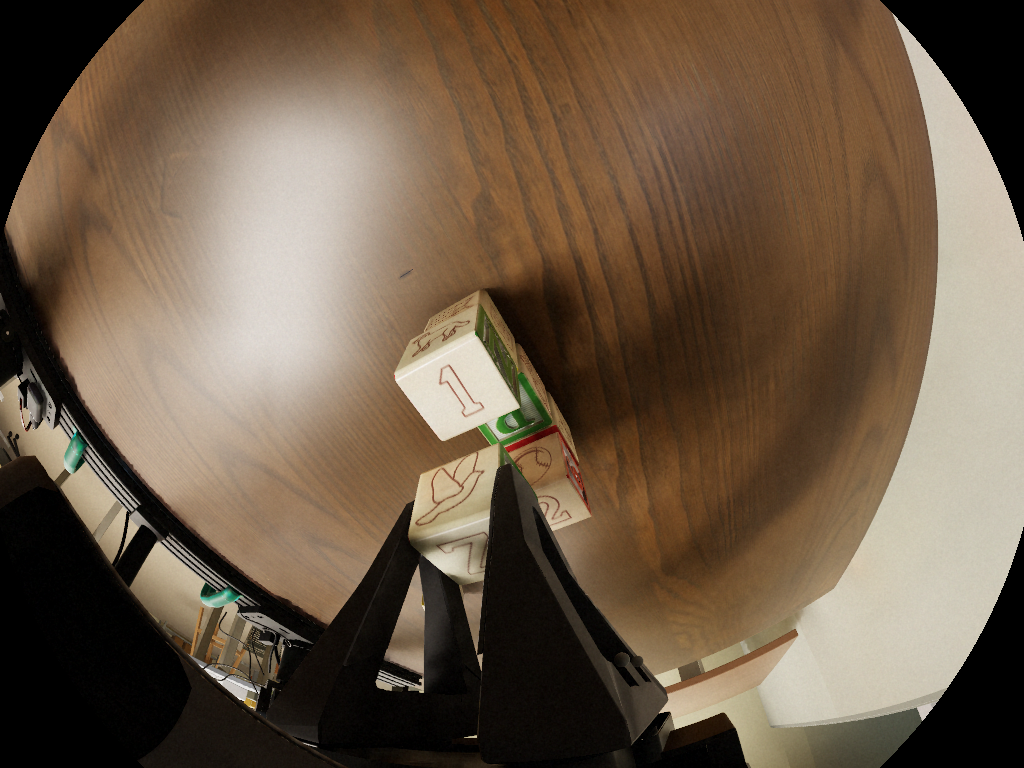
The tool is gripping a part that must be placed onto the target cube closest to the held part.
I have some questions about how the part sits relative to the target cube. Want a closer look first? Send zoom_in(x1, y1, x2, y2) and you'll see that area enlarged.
zoom_in(360, 250, 680, 570)
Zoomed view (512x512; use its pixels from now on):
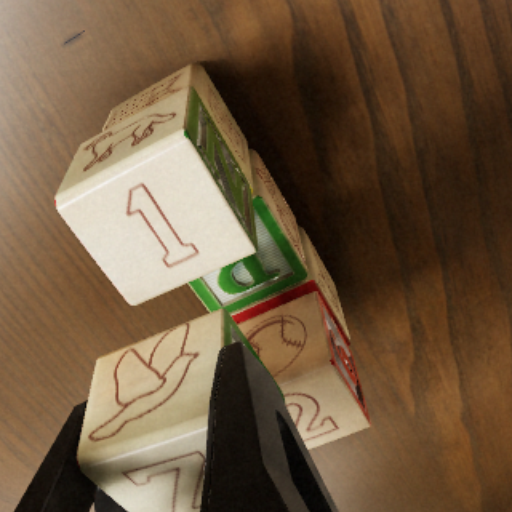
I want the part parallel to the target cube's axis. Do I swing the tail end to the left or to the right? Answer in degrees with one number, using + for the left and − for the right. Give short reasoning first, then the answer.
Leading end at (193, 374)
20 mm back along its center line: (190, 448)
If it were straight, that would be at (191, 448)
The difference has a component of 1.1 px to the left
At about 5.24 px/mm, that's 1.1 / 5.24 = 0.2 mm
Its tail end leans asin(0.2 / 20) = 1° that way, so its leading end points to the right
Final answer: -1
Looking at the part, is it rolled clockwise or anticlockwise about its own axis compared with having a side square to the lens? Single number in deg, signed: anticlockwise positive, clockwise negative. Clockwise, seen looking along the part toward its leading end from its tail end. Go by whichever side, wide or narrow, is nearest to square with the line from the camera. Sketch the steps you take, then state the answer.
Across its leading end, its midline runs from (135, 395) to (256, 351)
Square to the camera, that would run from (124, 371) to (262, 377)
So it's rolled about 31° anticlockwise
Final answer: 31
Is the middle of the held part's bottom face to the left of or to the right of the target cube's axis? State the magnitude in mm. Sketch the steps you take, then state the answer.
Leading end at (193, 374), target cube at (236, 262)
Gap along the axis ≈ 37.3 mm
Pushed straight on, it lands at (196, 274)
Its miss has a component of 40.3 px to the left
Scale that way ≈ 3.79 px/mm
Offset = 40.3 / 3.79 = 10.6 mm
Final answer: left, 10.6 mm
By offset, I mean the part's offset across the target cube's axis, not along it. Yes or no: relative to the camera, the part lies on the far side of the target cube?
Yes
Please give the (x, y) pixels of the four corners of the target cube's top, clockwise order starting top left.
(156, 245), (261, 193), (312, 278), (215, 322)
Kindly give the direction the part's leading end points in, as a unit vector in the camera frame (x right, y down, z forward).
[-0.04, -0.50, 0.87]
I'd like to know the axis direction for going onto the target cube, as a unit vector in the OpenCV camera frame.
[-0.05, -0.50, 0.86]
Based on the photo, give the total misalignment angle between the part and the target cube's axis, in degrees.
1°
